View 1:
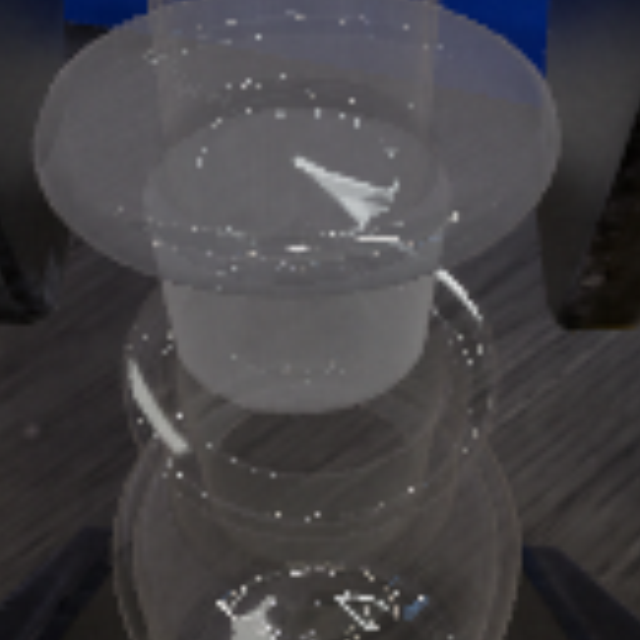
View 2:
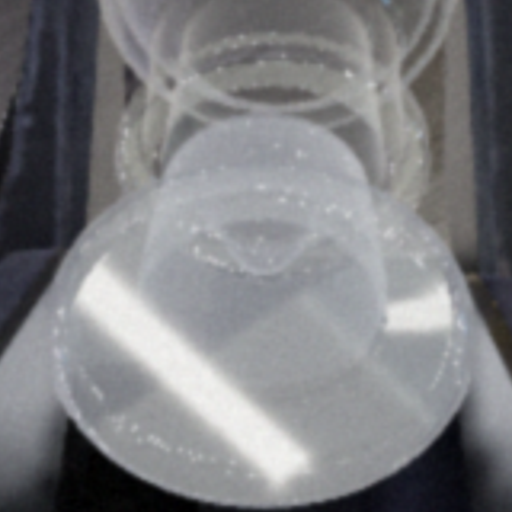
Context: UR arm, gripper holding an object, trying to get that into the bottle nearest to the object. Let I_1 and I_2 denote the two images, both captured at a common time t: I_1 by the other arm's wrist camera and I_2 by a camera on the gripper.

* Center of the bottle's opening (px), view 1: (309, 356)
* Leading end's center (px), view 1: (300, 323)
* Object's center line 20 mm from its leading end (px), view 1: (296, 120)
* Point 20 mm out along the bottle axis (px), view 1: (305, 190)
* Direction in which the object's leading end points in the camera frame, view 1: [-0.03, 0.71, 0.70]
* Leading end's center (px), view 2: (265, 198)
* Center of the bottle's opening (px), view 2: (272, 173)
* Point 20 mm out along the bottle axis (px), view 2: (269, 331)
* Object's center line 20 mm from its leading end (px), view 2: (260, 338)
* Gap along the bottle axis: 4.0 mm
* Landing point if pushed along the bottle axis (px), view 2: (266, 170)
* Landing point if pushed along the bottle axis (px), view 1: (301, 352)
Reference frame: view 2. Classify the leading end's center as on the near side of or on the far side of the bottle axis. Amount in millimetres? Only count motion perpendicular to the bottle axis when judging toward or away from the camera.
Near side, 0.4 mm
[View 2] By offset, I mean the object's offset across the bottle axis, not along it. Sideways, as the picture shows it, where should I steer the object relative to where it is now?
Further right
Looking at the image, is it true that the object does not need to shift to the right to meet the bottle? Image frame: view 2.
No
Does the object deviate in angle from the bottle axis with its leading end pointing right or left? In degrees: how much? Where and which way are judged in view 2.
0°
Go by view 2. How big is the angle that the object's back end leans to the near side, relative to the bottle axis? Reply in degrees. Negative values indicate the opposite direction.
9
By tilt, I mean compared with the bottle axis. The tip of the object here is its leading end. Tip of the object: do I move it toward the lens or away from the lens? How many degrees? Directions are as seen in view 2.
Toward the lens, 9°
